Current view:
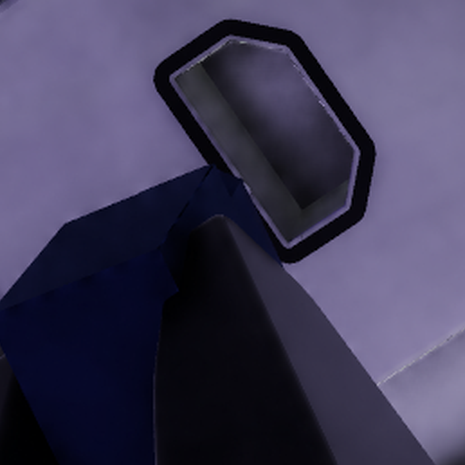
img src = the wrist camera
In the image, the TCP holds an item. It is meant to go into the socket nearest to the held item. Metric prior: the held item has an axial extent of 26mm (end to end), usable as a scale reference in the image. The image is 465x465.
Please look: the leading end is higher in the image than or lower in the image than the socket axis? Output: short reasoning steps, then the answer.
Leading end at (230, 270), socket at (275, 131)
Gap along the axis ≈ 27.0 mm
Pushed straight in, it lands at (274, 185)
Its miss has a component of 53.8 px down in the image
Scale that way ≈ 10.61 px/mm
Offset = 53.8 / 10.61 = 5.1 mm
Answer: lower

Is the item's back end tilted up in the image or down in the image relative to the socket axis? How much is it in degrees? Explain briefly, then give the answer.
Leading end at (230, 270)
20 mm back along its center line: (168, 388)
If it were straight, that would be at (182, 360)
The difference has a component of 29.1 px down in the image
At about 15.05 px/mm, that's 29.1 / 15.05 = 1.9 mm
Its back end leans asin(1.9 / 20) = 5° that way, so its leading end points up in the image
Answer: down, 5°

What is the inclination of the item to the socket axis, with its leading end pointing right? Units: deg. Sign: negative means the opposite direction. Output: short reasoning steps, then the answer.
Leading end at (230, 270)
20 mm back along its center line: (168, 388)
If it were straight, that would be at (182, 360)
The difference has a component of 14.4 px left
At about 15.22 px/mm, that's 14.4 / 15.22 = 0.9 mm
Its back end leans asin(0.9 / 20) = 3° that way, so its leading end points right
Answer: 3
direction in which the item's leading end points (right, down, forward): [0.15, -0.17, 0.97]
